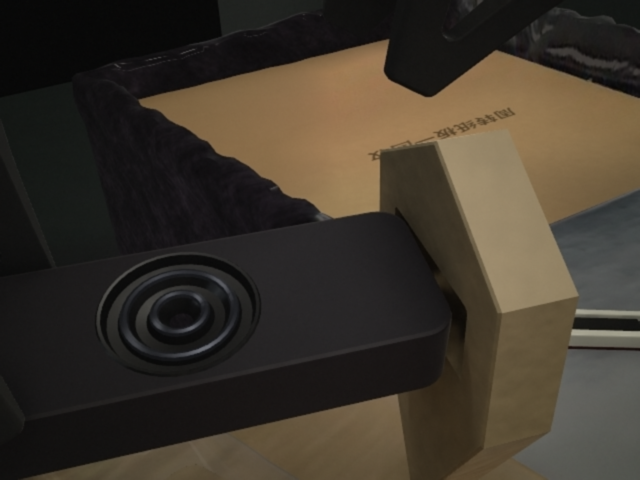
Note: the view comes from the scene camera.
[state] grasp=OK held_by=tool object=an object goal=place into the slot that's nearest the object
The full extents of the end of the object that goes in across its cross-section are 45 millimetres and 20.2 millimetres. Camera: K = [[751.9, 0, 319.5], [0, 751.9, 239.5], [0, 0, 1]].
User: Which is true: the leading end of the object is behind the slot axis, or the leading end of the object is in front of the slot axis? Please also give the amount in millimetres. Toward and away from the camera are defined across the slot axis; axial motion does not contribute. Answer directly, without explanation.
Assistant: 1 mm in front
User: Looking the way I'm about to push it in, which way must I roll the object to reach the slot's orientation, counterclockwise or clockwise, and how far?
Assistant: Counterclockwise, 8°.
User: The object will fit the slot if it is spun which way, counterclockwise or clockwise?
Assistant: counterclockwise
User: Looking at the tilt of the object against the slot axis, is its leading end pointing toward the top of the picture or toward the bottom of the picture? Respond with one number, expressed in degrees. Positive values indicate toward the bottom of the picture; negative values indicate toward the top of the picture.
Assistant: 1
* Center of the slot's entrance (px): x=425, y=287
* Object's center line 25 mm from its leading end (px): x=332, y=306
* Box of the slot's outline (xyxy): [393, 204, 468, 380]
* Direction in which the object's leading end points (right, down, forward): [0.97, -0.16, 0.20]
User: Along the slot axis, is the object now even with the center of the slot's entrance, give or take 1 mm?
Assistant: Yes
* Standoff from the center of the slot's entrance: 0 mm
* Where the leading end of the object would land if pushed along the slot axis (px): x=427, y=288
